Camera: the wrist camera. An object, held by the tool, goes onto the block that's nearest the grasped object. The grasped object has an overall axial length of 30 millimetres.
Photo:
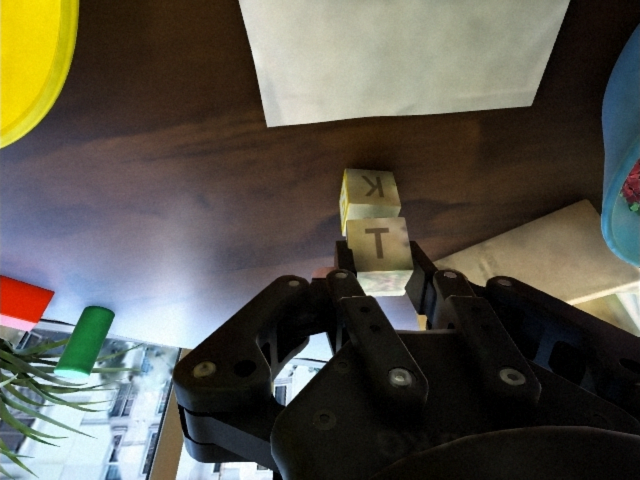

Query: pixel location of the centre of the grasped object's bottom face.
[373, 233]

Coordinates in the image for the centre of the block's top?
[370, 222]

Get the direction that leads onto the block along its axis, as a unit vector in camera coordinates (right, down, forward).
[-0.01, -0.78, 0.62]

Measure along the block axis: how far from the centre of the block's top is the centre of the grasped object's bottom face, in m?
0.0104 m

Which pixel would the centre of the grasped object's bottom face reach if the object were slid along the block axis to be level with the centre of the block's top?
[371, 219]

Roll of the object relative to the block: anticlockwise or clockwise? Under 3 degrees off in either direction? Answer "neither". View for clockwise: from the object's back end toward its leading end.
Anticlockwise

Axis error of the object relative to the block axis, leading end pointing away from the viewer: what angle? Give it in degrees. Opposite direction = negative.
-5

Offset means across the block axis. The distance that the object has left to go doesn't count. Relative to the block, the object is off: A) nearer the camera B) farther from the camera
A

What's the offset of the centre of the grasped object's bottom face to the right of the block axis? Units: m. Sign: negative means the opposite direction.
0.0006

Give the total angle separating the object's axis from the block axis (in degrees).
6 degrees
